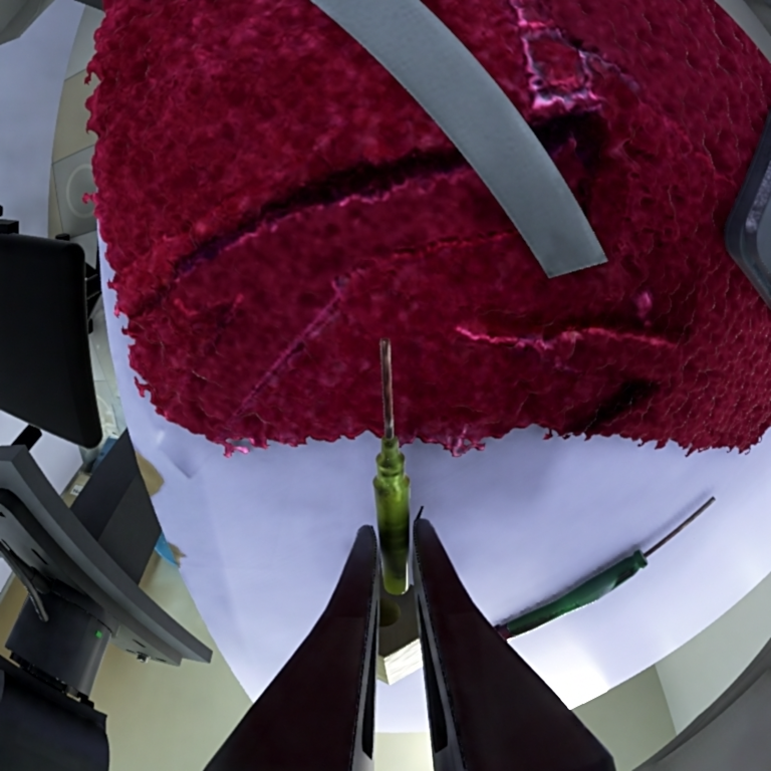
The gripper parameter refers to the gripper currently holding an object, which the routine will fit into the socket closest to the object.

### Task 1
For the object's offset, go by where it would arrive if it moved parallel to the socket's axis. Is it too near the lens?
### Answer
No

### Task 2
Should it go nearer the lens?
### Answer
Yes

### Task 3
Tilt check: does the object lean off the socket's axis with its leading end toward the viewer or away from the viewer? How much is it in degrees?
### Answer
3° toward

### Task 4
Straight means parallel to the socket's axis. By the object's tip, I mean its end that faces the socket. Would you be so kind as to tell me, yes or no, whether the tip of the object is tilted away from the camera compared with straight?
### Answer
No

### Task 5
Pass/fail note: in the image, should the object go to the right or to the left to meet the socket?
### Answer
To the left

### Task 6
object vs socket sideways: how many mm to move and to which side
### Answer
5.5 mm, left
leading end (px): (396,585)
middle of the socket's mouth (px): (382,612)
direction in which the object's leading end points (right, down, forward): [0.05, 0.88, 0.48]
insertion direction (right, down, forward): [0.05, 0.85, 0.52]

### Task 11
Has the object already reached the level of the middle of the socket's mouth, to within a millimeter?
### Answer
no
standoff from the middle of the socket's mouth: 13.3 mm
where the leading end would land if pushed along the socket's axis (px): (397,602)
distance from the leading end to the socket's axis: 6.5 mm
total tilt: 3°
